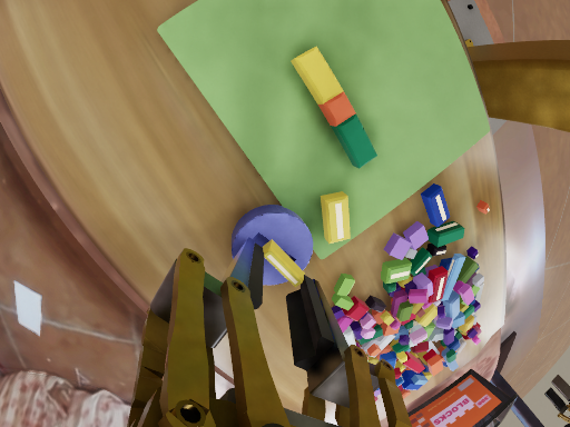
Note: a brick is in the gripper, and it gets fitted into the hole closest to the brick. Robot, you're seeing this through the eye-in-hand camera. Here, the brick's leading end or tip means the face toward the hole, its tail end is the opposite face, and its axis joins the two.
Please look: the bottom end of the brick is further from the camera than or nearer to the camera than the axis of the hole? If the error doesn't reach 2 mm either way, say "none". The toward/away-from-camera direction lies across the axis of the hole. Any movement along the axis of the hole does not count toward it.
Further
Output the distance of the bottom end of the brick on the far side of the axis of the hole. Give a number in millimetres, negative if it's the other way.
5.5
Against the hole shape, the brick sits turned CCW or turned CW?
CW
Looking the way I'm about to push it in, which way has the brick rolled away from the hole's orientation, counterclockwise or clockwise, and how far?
Clockwise, 6°.
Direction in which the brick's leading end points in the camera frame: [0.06, -0.35, 0.93]
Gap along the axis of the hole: 5.6 mm
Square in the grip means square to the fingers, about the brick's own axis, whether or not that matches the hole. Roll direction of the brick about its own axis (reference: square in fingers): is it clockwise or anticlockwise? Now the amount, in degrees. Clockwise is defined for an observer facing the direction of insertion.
13° clockwise
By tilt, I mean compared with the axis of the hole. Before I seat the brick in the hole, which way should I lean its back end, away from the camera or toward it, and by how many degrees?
Away from the camera, by 5 degrees.
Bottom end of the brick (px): (284, 260)
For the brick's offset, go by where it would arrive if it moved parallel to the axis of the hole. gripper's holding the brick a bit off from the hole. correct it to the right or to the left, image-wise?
to the left
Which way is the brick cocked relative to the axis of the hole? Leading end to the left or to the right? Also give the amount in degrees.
15° right
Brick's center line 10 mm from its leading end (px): (283, 268)
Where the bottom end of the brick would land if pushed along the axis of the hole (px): (282, 255)
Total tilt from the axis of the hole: 15°
